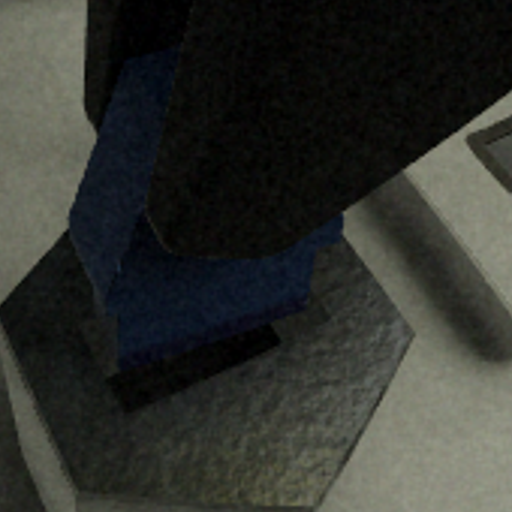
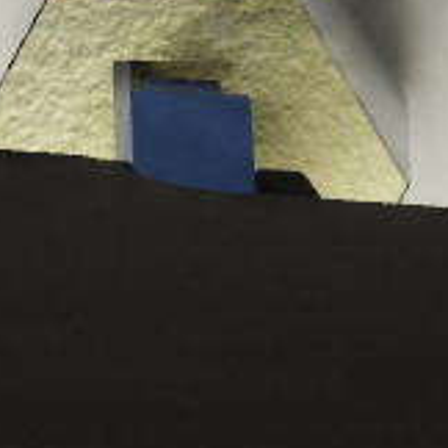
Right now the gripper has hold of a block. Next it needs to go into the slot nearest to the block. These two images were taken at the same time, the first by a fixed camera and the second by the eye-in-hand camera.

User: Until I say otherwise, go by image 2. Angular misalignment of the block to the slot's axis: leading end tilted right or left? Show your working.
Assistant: Leading end at (173, 181)
10 mm back along its center line: (179, 217)
If it were straight, that would be at (161, 212)
The difference has a component of 18.9 px right
At about 12.26 px/mm, that's 18.9 / 12.26 = 1.5 mm
Its rear end leans asin(1.5 / 10) = 9° that way, so its leading end points left
=> Left

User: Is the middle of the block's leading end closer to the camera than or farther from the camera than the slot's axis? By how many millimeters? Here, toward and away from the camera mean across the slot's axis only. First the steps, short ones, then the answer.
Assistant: Image 2: leading end at (173, 181), slot at (173, 183)
Image 1: leading end at (201, 314), slot at (206, 322)
Let g be the gap along the axis, d the offset away from image 2's camera, and s the offset to the right in image 2
s ≈ -0.1 mm
In image 2 it looks -0.1 mm out along the axis: 0.27 g + 0.96 d = -0.1
In image 1 it looks 0.7 mm out along the axis: 0.53 g + 0.21 d + 0.82 s = 0.7
Solving: g = 1.7 mm, d = -0.6 mm
=> 0.6 mm closer

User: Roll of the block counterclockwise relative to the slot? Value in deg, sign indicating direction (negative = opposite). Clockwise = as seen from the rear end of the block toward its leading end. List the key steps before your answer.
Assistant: Across its leading end, its midline runs from (134, 179) to (211, 183)
Matched to the slot, that would run from (134, 182) to (211, 180)
So it's rolled about 5° clockwise
=> -5

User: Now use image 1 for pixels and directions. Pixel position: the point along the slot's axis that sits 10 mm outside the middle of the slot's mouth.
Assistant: (215, 259)

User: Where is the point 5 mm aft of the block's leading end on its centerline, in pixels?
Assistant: (204, 276)

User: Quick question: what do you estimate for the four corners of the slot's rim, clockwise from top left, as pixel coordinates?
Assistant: (77, 324), (276, 239), (332, 319), (124, 415)

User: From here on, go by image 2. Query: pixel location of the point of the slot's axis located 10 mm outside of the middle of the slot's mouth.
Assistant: (162, 213)

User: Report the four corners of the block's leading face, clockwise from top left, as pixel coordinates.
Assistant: (142, 76), (219, 80), (203, 283), (127, 279)

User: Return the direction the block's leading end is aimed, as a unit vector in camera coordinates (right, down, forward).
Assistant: [0.02, -0.25, 0.97]

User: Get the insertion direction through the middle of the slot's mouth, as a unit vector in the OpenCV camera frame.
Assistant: [0.16, -0.21, 0.96]

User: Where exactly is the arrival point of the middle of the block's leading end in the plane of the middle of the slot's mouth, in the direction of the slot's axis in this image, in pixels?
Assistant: (175, 176)

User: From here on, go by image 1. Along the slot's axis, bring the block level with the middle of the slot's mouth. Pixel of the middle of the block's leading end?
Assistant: (200, 324)
